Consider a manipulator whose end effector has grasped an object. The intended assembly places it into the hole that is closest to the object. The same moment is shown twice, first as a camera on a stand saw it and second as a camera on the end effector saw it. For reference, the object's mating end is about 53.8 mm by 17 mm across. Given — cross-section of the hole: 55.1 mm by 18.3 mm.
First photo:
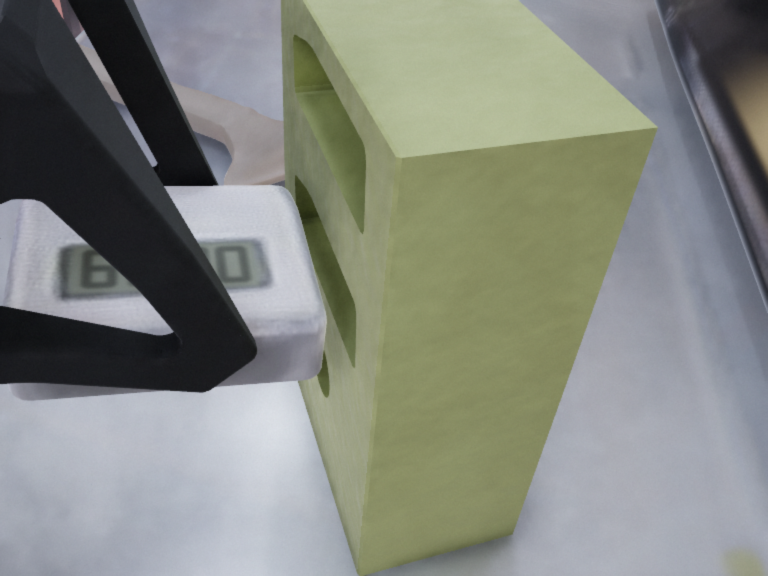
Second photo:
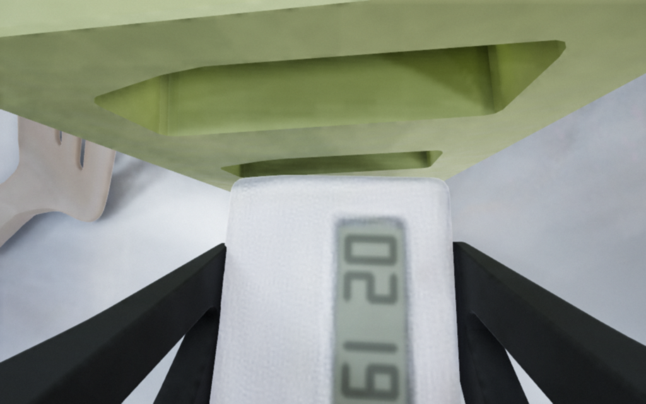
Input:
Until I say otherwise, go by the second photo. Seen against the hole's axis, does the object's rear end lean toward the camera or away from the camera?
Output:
Toward

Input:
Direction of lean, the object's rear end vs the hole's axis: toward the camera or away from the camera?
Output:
Toward

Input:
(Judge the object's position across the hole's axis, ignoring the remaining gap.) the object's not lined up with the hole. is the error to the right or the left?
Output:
to the right

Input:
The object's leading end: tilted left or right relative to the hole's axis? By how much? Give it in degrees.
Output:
Right, 4°

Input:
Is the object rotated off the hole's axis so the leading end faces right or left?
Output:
Right

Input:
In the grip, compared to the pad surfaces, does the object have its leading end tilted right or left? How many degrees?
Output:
0°

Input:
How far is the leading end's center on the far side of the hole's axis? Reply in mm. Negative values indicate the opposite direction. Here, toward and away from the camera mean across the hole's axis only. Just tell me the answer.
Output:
0.5
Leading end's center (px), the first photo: (305,266)
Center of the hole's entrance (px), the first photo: (322,257)
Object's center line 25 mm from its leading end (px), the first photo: (191,271)
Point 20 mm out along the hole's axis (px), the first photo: (234,270)
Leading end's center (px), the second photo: (337,182)
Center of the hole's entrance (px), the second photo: (329,165)
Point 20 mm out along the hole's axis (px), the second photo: (333,244)
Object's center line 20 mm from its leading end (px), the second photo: (335,261)
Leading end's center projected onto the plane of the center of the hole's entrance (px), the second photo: (336,165)
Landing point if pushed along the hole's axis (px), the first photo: (324,263)

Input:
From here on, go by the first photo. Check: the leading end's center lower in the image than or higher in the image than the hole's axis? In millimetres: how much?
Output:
Lower, 1.6 mm

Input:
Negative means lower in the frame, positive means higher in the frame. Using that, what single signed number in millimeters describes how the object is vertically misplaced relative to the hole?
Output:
-1.6 mm
